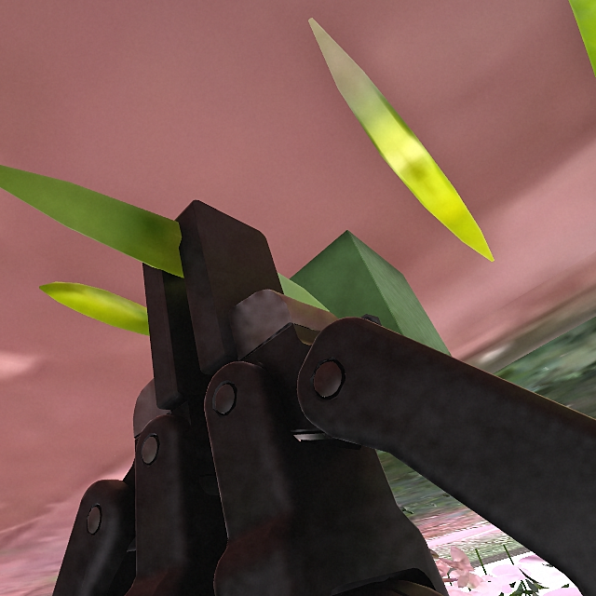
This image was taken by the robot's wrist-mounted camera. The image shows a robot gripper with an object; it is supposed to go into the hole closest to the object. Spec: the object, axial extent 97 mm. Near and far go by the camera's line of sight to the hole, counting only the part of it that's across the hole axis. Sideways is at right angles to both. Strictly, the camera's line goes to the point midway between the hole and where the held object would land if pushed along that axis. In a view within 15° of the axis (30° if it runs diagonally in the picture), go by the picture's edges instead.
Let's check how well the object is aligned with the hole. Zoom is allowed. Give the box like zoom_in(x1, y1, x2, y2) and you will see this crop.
zoom_in(240, 250, 400, 410)
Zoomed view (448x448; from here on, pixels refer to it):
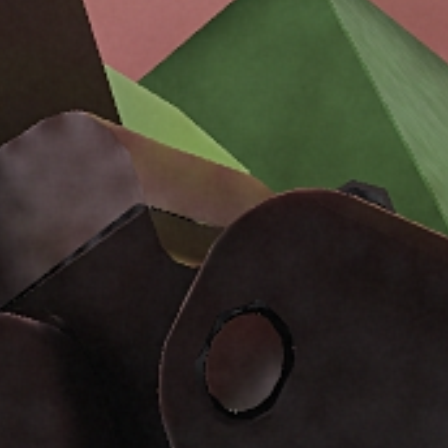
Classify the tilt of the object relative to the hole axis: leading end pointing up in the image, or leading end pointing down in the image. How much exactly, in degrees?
4.1° up
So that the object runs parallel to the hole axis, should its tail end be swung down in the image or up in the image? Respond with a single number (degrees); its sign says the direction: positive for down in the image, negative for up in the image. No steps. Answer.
-4.1
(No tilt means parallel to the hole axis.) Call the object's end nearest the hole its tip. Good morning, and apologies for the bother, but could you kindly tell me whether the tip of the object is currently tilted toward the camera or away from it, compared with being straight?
Away
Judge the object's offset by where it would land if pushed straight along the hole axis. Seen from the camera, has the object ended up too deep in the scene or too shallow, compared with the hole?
Too deep
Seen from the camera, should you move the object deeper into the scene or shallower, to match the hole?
Shallower
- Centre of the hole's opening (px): x=349, y=232
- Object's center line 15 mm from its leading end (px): x=163, y=141
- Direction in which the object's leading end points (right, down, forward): [0.62, 0.26, 0.74]
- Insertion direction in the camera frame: [0.64, 0.35, 0.68]
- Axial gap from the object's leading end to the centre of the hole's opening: 18.5 mm
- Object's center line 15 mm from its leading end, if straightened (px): x=160, y=127
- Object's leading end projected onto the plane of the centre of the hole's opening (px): x=339, y=226
